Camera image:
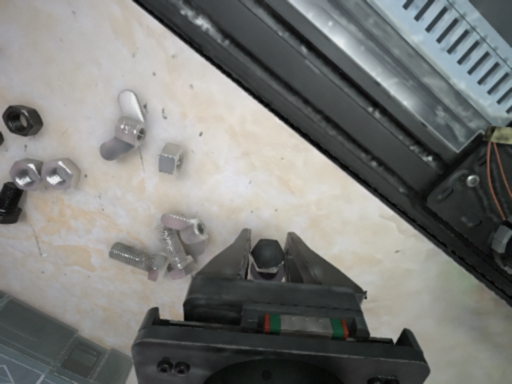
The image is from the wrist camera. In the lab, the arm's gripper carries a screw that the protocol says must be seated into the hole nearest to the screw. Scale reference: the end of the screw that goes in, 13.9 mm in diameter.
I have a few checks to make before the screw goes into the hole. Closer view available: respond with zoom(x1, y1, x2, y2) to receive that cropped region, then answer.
zoom(200, 210, 300, 310)
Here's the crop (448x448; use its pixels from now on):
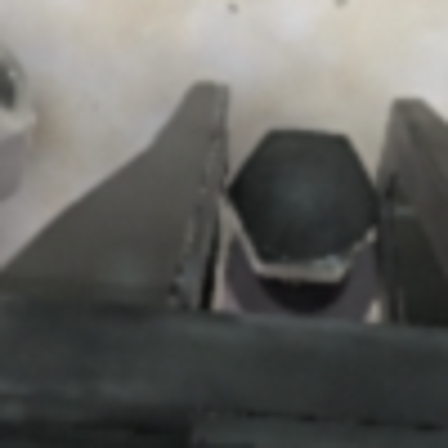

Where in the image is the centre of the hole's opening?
[302, 267]

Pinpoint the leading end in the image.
[295, 252]

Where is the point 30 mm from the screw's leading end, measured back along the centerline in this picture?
[304, 203]

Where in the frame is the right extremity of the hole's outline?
[349, 278]

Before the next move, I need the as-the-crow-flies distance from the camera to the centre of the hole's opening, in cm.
23.1 cm

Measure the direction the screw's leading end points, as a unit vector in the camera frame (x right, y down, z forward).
[-0.02, 0.50, 0.87]

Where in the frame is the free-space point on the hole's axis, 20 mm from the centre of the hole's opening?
[314, 211]

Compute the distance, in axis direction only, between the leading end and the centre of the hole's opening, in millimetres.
9.1 mm

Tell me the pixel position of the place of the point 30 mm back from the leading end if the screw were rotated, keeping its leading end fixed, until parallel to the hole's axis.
[313, 160]

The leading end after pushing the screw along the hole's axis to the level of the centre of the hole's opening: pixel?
[290, 277]

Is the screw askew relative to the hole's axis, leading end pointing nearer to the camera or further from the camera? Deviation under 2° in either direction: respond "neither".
further

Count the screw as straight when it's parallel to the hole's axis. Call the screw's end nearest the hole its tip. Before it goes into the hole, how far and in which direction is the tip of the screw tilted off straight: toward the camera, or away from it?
14.4° away from the camera
